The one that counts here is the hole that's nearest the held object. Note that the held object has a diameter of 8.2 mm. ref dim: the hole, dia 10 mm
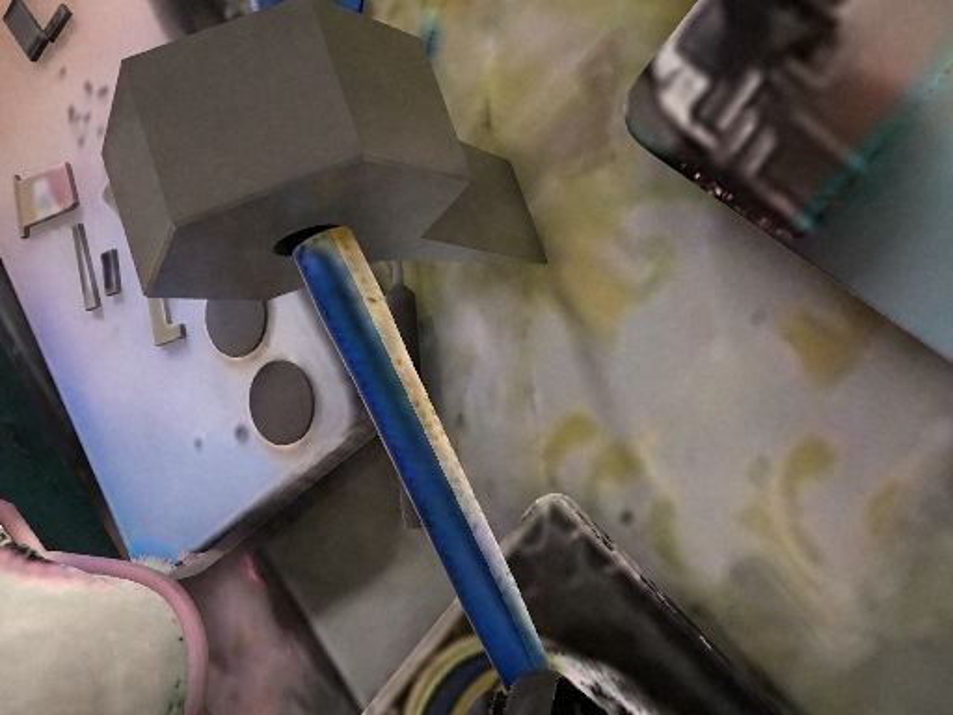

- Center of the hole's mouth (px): [308, 240]
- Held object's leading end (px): [321, 241]
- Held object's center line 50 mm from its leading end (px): [491, 602]
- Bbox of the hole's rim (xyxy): [272, 224, 344, 256]
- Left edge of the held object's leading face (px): [292, 254]
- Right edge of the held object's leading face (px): [350, 228]
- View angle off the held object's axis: 75°
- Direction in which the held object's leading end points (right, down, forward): [-0.43, -0.89, 0.10]
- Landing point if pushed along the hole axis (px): [313, 219]
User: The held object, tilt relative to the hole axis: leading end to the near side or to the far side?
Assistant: Near side
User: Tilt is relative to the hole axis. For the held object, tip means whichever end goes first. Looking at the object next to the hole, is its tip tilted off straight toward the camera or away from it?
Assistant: Its tip is tilted off toward the camera.
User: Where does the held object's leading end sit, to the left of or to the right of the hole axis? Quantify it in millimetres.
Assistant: Right, 1.5 mm
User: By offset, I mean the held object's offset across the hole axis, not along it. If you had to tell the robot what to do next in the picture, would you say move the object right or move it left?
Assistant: I'd say move it left.
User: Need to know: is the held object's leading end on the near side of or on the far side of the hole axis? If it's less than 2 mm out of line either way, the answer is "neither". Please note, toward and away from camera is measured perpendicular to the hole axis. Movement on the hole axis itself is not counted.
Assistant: Near side
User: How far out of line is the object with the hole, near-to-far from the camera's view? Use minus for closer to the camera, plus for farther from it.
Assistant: -7.2 mm
